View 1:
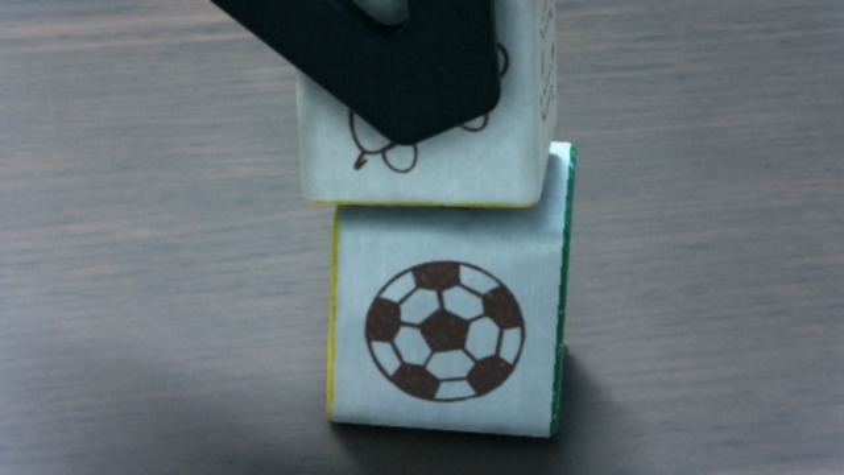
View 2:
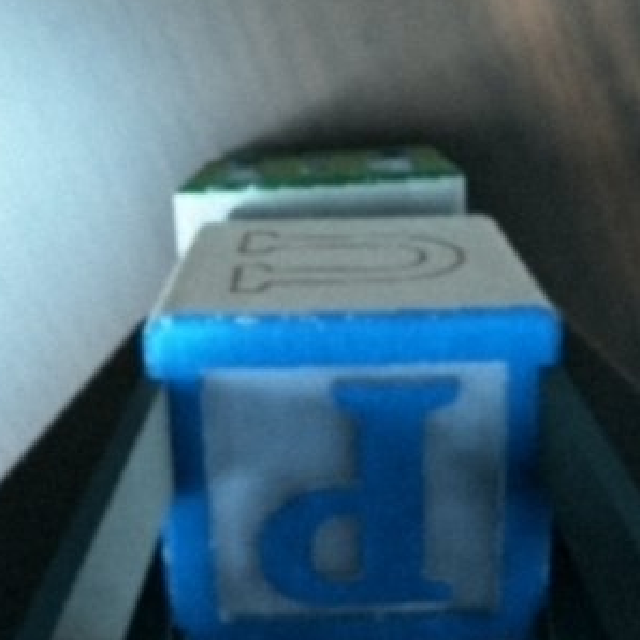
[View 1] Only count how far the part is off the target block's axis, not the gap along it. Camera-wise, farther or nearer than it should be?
Nearer
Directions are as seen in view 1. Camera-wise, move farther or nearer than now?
Farther
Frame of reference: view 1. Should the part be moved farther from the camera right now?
Yes
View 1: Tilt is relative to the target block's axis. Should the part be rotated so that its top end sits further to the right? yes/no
yes
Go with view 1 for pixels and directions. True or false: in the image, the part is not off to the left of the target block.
False
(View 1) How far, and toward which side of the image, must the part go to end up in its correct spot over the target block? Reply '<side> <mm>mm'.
right 3.5mm
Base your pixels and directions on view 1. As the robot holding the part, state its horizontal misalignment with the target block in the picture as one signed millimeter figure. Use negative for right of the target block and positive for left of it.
+3.5 mm
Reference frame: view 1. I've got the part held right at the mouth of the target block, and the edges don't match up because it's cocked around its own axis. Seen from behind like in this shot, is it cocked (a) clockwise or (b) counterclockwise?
a
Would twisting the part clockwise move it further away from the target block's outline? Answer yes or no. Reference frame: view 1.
Yes
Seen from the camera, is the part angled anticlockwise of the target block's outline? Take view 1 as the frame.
No
